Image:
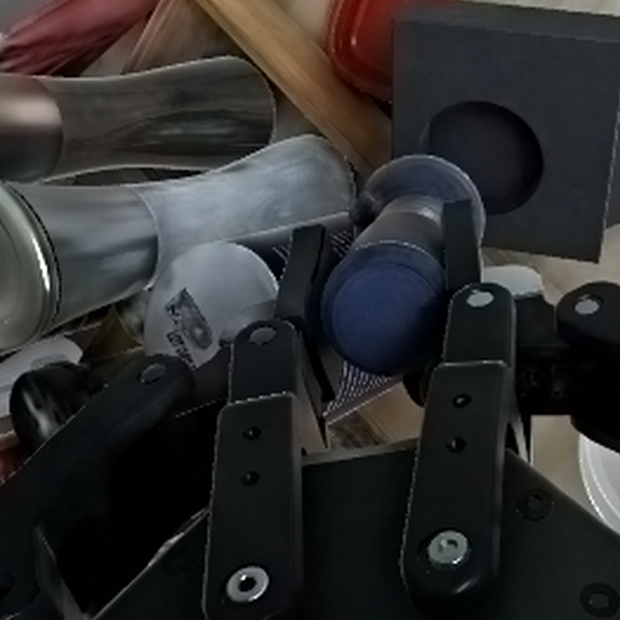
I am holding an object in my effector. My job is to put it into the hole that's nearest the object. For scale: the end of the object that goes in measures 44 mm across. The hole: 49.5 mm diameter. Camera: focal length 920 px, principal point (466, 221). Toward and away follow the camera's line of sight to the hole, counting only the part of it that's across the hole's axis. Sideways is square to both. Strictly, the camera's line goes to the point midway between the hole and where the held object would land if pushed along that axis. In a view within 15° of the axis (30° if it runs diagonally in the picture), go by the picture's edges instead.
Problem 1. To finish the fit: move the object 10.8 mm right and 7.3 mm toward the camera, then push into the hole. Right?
No. Tilt the object's back end 26° away from the camera, pivoting on its leading end. Then make that move, and slide it straight in.

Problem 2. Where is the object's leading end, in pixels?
(422, 214)

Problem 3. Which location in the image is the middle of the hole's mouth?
(480, 160)

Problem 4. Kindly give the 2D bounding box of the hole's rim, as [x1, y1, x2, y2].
[418, 101, 543, 215]

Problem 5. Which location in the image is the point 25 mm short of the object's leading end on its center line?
(418, 224)

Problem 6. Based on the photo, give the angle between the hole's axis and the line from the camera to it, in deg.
29

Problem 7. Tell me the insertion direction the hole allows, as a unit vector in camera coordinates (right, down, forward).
[0.21, -0.50, 0.84]

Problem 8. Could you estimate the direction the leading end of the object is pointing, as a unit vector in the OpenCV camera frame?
[0.00, -0.14, 0.99]

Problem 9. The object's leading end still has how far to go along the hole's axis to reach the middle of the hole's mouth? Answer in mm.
40.7 mm

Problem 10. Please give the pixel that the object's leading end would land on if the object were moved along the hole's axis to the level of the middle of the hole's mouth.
(448, 163)

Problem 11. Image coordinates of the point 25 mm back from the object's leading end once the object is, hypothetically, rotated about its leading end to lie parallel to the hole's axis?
(403, 251)
